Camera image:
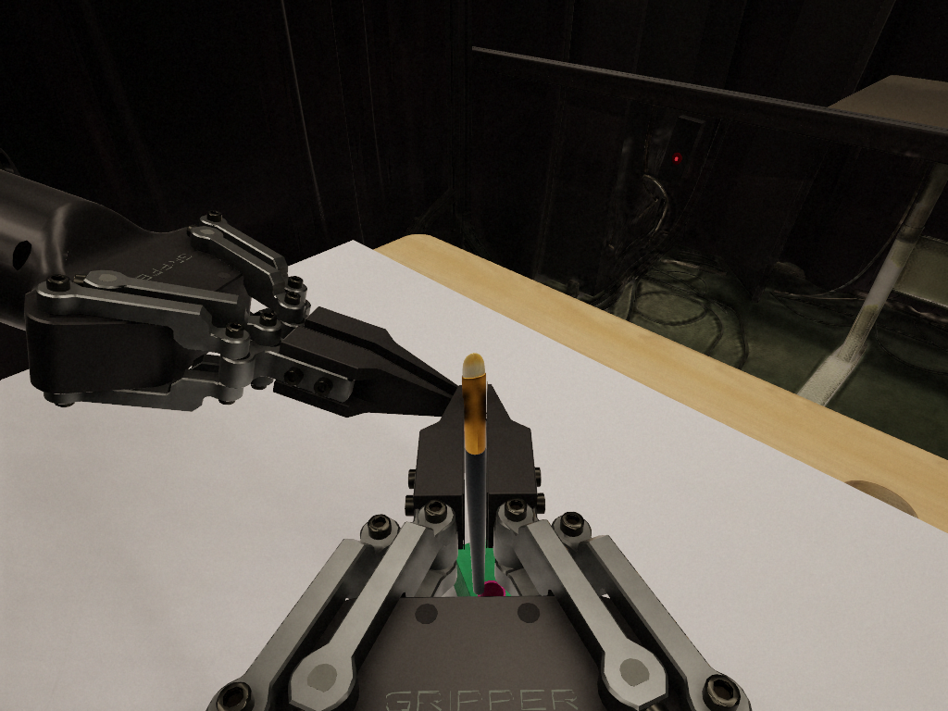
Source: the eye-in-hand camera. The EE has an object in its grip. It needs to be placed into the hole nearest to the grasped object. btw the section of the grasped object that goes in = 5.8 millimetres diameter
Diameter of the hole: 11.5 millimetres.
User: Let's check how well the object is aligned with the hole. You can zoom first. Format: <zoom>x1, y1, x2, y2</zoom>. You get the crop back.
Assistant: <zoom>430, 530, 530, 630</zoom>
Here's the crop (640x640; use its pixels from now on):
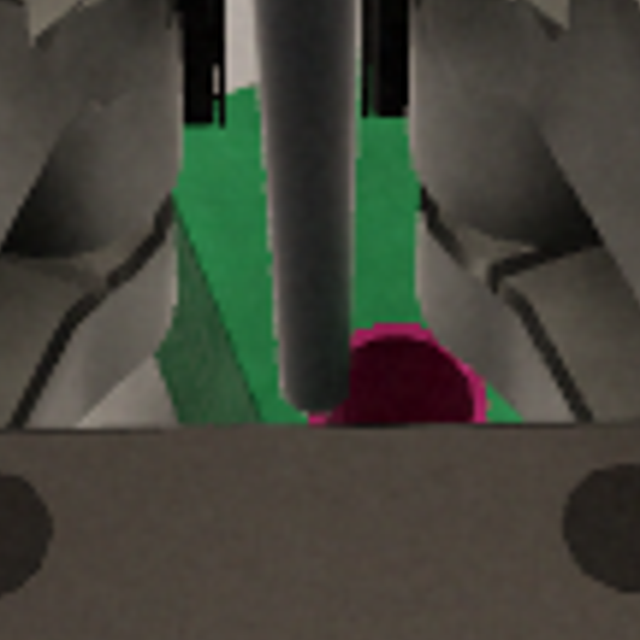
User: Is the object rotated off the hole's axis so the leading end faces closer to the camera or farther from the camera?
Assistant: Farther
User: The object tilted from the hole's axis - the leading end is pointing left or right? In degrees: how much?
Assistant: Right, 0.6 degrees
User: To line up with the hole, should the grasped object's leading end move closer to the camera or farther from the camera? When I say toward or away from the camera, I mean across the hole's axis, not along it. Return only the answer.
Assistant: Farther
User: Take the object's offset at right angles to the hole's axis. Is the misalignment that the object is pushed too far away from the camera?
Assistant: No
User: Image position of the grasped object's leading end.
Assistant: (315, 386)
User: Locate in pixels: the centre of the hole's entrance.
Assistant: (397, 405)
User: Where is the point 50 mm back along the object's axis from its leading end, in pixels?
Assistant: (307, 30)
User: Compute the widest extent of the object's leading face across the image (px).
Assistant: 72 px
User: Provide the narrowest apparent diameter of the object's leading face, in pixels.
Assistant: 69 px
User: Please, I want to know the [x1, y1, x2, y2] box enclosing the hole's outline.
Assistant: [322, 336, 473, 475]
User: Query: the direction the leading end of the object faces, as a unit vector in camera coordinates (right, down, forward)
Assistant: [0.02, 0.74, 0.67]
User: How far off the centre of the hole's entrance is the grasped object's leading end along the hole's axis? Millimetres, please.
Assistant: 5.9 mm
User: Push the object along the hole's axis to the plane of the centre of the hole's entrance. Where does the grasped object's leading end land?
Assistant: (314, 429)
